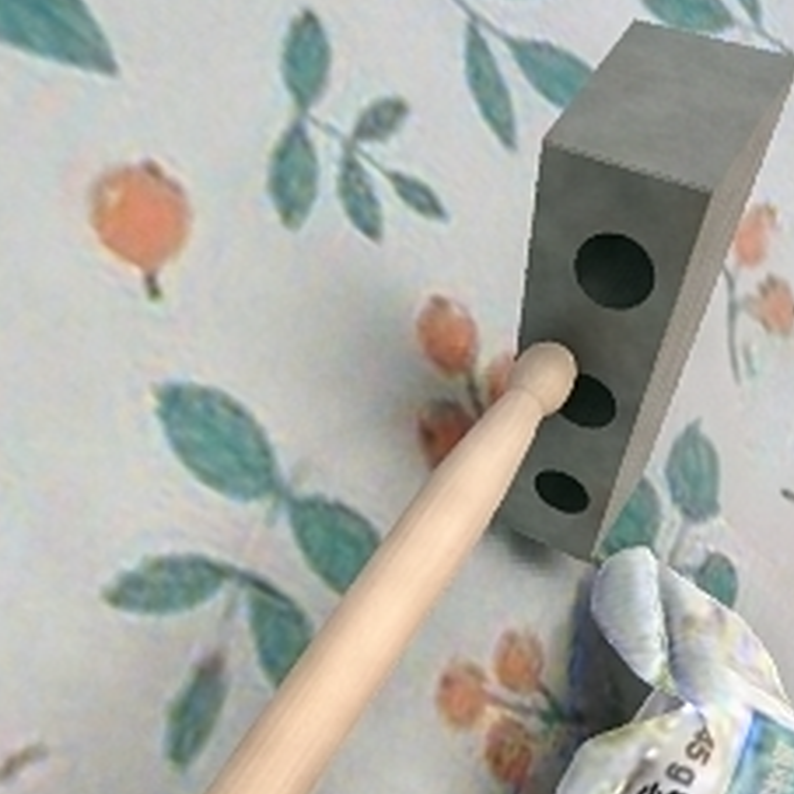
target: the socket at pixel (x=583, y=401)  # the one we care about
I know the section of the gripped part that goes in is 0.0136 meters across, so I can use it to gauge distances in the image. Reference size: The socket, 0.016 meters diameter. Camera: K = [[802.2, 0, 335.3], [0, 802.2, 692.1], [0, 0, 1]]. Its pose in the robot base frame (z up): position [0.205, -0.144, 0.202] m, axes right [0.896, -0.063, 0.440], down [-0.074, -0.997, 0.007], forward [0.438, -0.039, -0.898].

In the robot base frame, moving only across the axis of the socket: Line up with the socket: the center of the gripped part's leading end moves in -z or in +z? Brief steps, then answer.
Move right ≈ 10.4 mm, along [0.69, -0.61, 0.39]
Move away from the camera ≈ 8.8 mm, along [0.29, -0.26, -0.92]
z: 10.4 × 0.39 + 8.8 × -0.92 = -4.0 mm
Answer: -z

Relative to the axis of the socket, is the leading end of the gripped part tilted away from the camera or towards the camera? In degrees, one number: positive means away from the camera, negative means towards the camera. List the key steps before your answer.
Leading end at (559, 352)
50 mm back along its center line: (441, 526)
If it were straight, that would be at (442, 522)
The difference has a component of 4.1 px away from the camera
At about 2.47 px/mm, that's 4.1 / 2.47 = 1.7 mm
Its rear end leans asin(1.7 / 50) = 2° that way, so its leading end points towards the camera
Answer: -2

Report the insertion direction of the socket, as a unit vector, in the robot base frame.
[0.66, 0.75, 0.00]

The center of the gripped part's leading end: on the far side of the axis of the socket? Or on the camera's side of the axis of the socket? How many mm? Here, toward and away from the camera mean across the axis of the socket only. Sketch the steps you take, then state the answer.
Leading end at (559, 352), socket at (583, 401)
Gap along the axis ≈ 0.3 mm
Pushed straight in, it lands at (560, 351)
Its miss has a component of 29.0 px towards the camera
Scale that way ≈ 3.29 px/mm
Offset = 29.0 / 3.29 = 8.8 mm
Answer: Camera's side, 8.8 mm

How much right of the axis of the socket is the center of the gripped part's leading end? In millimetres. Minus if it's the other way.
-10.4

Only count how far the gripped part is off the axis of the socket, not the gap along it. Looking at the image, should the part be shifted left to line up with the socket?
No
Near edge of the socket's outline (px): (598, 380)
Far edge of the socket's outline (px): (568, 420)
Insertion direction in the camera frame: [0.54, -0.80, 0.26]
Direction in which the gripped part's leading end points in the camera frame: [0.55, -0.81, 0.23]
